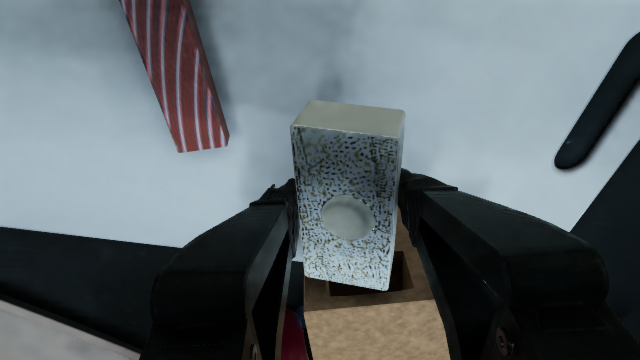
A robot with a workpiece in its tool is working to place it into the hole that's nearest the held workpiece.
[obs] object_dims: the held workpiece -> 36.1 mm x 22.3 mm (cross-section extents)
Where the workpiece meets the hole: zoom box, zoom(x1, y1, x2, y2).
zoom(190, 30, 500, 340)
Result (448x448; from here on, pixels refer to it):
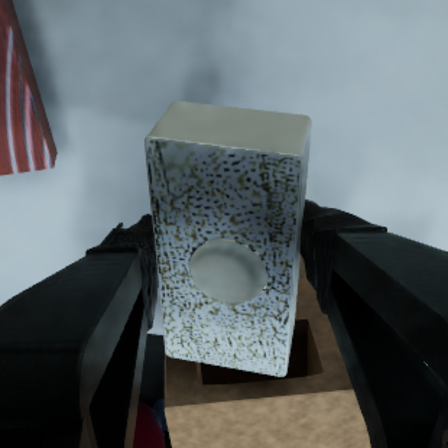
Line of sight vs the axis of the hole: 42.5°
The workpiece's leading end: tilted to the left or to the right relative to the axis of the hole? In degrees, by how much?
Left, 3.6°
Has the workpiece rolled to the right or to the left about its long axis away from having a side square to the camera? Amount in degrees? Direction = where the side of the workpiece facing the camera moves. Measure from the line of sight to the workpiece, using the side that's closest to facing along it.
Left, 11.8°
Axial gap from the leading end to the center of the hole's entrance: 4.6 mm
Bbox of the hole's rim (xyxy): [194, 318, 324, 387]
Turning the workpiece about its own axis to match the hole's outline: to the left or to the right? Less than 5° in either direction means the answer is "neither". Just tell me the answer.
Right
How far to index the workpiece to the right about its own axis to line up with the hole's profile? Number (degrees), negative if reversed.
17.0
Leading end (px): (231, 340)
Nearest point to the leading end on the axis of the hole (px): (255, 340)
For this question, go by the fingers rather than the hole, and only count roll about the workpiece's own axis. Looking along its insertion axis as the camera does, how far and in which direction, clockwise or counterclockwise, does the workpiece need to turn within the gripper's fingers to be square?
It needs to turn 16.6° counterclockwise in the fingers.
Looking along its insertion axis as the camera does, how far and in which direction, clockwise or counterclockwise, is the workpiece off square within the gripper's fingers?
It's 16.6° clockwise off square in the fingers.
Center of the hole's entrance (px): (255, 351)
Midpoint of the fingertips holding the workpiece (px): (225, 216)
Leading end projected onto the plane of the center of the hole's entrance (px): (232, 351)
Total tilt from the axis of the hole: 3.7°
